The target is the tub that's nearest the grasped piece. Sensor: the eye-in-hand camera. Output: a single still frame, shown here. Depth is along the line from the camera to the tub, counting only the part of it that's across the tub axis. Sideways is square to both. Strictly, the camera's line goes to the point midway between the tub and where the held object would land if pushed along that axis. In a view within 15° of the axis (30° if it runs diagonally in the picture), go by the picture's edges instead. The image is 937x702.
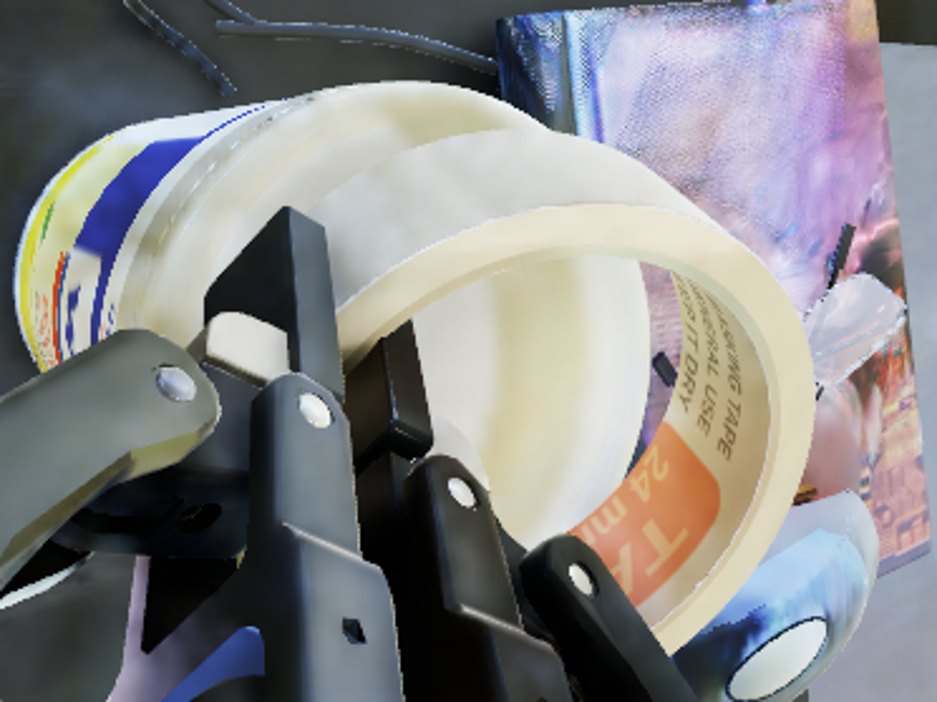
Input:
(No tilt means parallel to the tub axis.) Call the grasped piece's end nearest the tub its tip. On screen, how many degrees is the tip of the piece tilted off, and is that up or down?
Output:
23°, up

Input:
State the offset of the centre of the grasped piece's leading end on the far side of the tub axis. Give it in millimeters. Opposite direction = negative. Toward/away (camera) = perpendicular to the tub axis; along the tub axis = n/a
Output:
0.7

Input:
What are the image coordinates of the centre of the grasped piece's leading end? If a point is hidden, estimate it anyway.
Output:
(476, 388)

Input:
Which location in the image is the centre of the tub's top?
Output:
(424, 363)

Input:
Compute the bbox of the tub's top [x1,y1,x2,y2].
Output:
[144, 87, 651, 652]

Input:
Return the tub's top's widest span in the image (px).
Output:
574 px

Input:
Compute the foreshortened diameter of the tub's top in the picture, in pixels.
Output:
502 px

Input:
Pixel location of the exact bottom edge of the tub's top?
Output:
(327, 649)

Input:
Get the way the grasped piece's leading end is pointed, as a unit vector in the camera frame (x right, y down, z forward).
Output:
[-0.29, -0.32, 0.90]

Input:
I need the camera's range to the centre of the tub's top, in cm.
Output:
22.6 cm

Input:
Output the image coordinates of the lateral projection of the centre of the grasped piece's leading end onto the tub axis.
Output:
(475, 381)

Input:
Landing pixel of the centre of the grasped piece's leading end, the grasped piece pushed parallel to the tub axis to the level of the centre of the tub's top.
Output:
(425, 370)
